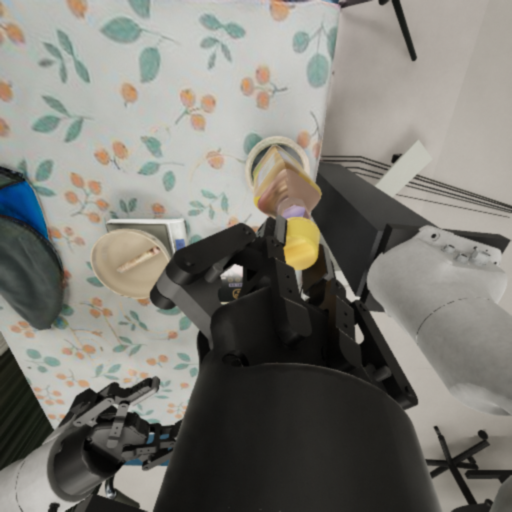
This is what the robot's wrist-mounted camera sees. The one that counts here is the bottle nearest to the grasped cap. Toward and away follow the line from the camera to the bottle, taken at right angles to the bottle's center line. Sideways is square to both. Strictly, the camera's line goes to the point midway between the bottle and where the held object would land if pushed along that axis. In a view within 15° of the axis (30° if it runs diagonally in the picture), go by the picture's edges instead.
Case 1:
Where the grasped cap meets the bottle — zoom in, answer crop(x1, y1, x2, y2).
crop(230, 180, 330, 280)
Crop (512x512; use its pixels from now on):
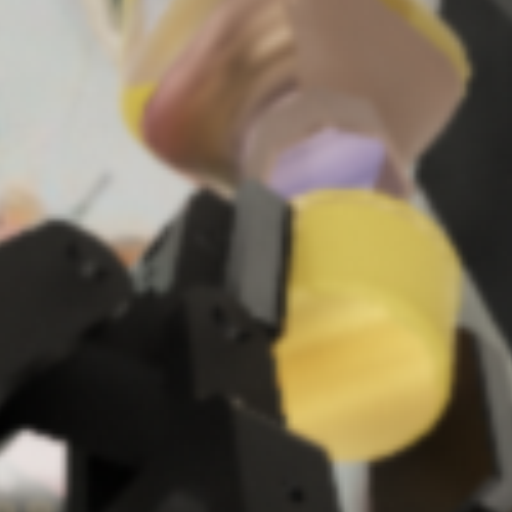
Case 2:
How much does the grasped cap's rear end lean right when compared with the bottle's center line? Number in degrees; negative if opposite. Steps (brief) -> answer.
Leading end at x=345, y=285
20 mm back along its center line: x=333, y=372
If it were straight, that would be at x=367, y=347
The difference has a component of 40.3 px left
At about 7.65 px/mm, that's 40.3 / 7.65 = 5.3 mm
Its rear end leans asin(5.3 / 20) = 15° that way, so its leading end points right
Final answer: -15
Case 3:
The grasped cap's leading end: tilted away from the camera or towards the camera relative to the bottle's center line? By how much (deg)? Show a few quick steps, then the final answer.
Leading end at x=345, y=285
20 mm back along its center line: x=333, y=372
If it were straight, that would be at x=367, y=347
The difference has a component of 14.6 px away from the camera
At about 6.64 px/mm, that's 14.6 / 6.64 = 2.2 mm
Its rear end leans asin(2.2 / 20) = 6° that way, so its leading end points towards the camera
Final answer: towards, 6 degrees
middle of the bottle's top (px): x=333, y=197
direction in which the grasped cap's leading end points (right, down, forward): [0.19, -0.64, 0.75]
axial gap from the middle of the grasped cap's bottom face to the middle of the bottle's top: 35.0 mm
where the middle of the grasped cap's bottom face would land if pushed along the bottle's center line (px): x=315, y=198
